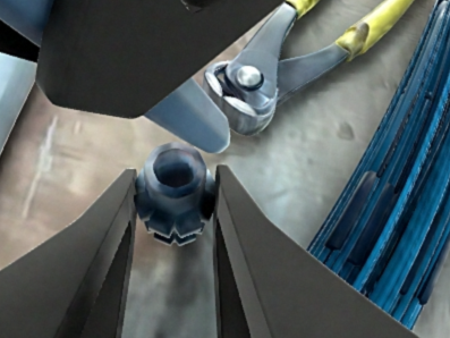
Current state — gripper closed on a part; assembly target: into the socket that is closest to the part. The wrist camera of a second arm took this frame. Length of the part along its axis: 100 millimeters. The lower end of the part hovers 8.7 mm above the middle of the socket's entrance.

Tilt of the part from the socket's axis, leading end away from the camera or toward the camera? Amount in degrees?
Away, 18 degrees
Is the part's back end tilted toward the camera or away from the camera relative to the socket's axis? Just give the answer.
Toward
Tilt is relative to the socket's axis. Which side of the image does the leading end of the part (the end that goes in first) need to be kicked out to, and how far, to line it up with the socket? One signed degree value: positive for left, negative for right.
19°
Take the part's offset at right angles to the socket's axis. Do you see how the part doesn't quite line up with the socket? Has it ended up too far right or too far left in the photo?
It's ended up too far right.
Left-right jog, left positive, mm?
8.6 mm
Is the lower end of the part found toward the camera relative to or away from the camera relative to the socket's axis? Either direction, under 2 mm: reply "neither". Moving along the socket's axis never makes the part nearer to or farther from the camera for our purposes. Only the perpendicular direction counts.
Away
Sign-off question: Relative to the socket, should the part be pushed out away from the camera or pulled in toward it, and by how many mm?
In toward the camera, 4.1 mm
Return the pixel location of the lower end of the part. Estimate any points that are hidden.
(215, 138)
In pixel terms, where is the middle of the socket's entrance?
(175, 167)
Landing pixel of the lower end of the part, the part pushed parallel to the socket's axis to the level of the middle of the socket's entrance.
(212, 156)
